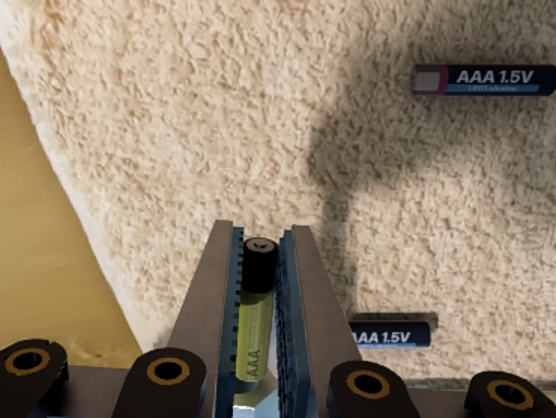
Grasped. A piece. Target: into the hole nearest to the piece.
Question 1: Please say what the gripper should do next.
Swing the piece's back end 4° left and 6° away from the camera, pivoting on its leading end. Move the piece 3.3 mm left and 1.8 mm toward the camera. Then slide it straight in.
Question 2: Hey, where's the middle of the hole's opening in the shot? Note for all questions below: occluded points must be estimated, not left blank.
[238, 381]
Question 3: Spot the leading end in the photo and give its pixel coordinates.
[249, 371]
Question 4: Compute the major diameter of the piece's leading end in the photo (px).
35 px
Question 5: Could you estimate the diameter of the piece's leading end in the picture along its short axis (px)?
24 px
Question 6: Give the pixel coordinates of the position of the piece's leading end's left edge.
[232, 370]
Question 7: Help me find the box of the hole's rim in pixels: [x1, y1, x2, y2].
[219, 369, 258, 394]
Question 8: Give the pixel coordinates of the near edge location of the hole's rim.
[238, 394]
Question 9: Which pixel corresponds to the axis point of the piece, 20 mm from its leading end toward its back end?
[254, 316]
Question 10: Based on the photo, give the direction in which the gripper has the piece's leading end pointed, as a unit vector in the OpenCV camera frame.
[-0.06, 0.89, 0.46]
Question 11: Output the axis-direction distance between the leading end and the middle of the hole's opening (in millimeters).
2.2 mm
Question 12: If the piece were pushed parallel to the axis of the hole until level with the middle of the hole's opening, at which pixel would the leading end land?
[249, 377]
